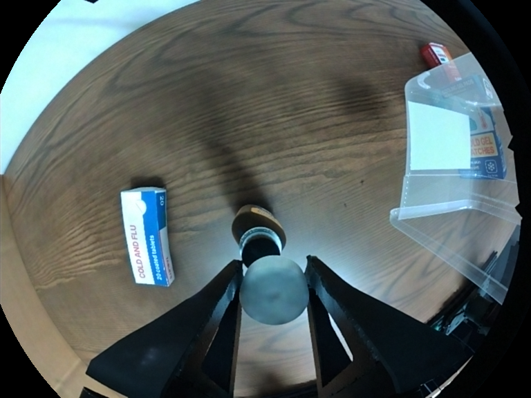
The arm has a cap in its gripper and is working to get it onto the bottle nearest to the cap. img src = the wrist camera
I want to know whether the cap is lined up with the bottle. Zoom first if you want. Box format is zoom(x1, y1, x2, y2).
zoom(210, 220, 330, 340)
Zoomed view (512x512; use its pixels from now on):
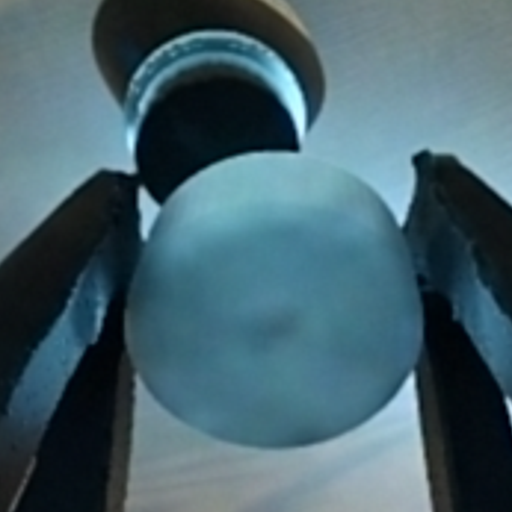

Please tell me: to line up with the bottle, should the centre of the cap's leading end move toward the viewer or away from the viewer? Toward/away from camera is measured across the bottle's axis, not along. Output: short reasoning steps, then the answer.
Leading end at (275, 273), bottle at (217, 156)
Gap along the axis ≈ 31.4 mm
Pushed straight on, it lands at (254, 169)
Its miss has a component of 18.7 px away from the viewer
Scale that way ≈ 6.12 px/mm
Offset = 18.7 / 6.12 = 3.1 mm
Answer: toward

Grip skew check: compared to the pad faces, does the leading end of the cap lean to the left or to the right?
right

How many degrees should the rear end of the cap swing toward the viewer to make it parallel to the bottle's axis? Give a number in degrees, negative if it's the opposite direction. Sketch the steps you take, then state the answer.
If it were straight, the cap would be seen about 31° from end-on
It's seen about 27° from end-on
Its rear end leans 31 - 27 = 4° toward the viewer, so its leading end points away from the viewer
Answer: -4

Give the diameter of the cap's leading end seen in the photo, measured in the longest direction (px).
265 px

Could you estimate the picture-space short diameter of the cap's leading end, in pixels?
228 px

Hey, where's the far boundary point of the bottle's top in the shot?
(228, 230)

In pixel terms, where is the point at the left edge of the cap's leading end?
(144, 284)

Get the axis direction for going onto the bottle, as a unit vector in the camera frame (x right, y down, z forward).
[-0.05, -0.09, 0.99]

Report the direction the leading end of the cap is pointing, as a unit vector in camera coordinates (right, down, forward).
[0.05, -0.03, 1.00]

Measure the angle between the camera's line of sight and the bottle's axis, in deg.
22°

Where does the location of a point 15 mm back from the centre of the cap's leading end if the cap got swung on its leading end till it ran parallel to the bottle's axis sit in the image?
(290, 346)

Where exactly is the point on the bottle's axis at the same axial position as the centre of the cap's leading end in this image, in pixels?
(226, 257)
